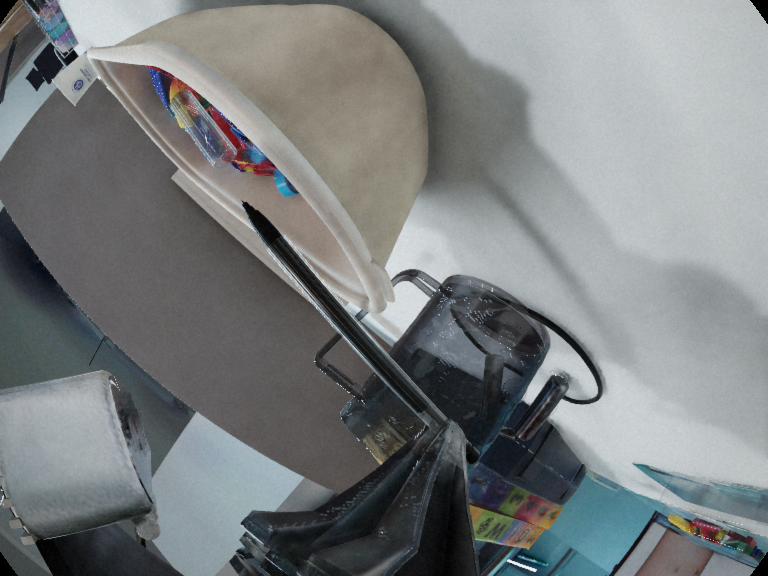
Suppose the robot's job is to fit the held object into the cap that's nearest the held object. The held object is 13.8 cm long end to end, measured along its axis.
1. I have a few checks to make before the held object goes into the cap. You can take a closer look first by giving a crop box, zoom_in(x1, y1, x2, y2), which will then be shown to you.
zoom_in(160, 100, 310, 250)
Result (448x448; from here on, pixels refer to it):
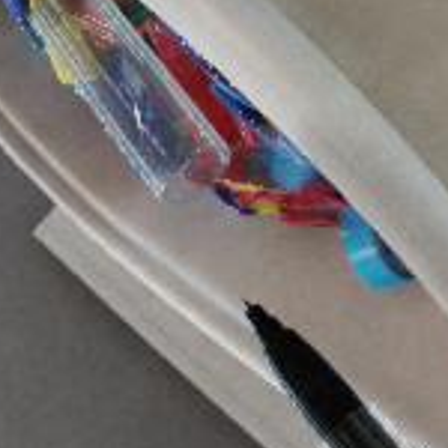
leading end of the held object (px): (242, 297)
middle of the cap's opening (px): (196, 176)
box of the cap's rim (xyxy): [167, 151, 224, 200]
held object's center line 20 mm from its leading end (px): (347, 427)
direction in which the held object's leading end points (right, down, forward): [-0.63, -0.75, -0.17]
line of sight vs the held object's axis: 71 degrees
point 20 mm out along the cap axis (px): (290, 296)
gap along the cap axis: 16 mm
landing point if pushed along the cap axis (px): (167, 200)

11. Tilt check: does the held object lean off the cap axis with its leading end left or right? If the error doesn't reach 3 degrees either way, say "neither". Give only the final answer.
neither

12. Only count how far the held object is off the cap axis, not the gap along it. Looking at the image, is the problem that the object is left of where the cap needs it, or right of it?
It's left of it.
